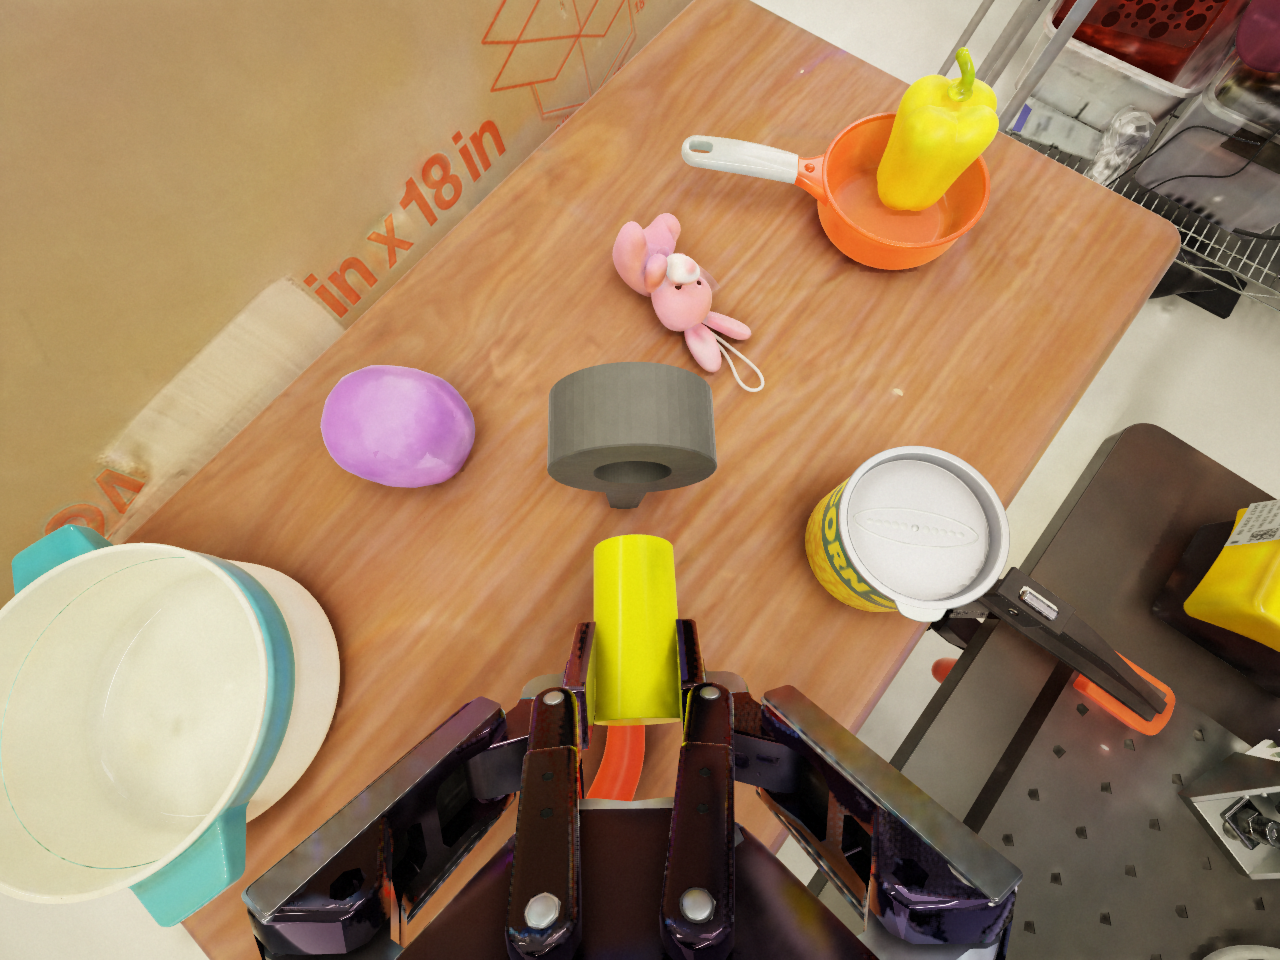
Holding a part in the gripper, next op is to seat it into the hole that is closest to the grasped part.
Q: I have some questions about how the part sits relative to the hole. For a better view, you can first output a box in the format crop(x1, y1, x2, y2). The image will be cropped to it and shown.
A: crop(320, 400, 720, 800)
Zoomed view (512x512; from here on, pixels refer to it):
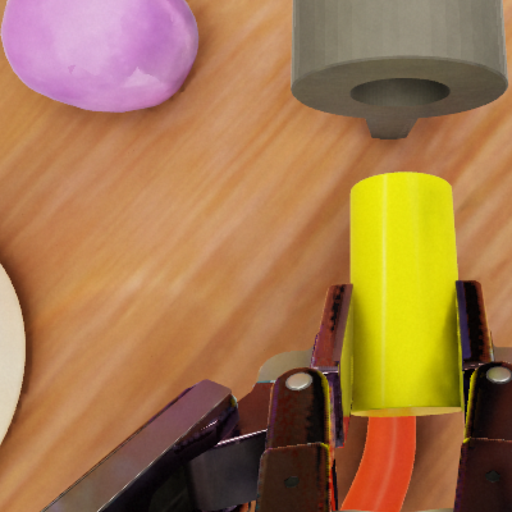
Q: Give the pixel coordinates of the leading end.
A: [401, 191]
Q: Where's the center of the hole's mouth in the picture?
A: [400, 93]
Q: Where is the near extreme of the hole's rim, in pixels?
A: [399, 78]
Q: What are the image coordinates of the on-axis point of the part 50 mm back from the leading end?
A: [407, 372]
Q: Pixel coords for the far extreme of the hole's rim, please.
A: [400, 106]
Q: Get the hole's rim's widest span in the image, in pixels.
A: 101 px
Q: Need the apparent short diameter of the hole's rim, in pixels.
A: 29 px
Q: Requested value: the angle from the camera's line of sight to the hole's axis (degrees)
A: 74°
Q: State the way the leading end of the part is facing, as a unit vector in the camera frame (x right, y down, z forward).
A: [-0.04, -0.88, 0.48]
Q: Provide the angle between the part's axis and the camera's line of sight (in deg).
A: 69°
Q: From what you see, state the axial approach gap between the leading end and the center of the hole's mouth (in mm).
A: 30.5 mm
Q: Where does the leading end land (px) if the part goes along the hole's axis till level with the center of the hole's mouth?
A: [398, 91]
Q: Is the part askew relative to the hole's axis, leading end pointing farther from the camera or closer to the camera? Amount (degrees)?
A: Farther, 13°
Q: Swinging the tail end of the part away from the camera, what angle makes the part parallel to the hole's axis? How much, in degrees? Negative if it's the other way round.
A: 13
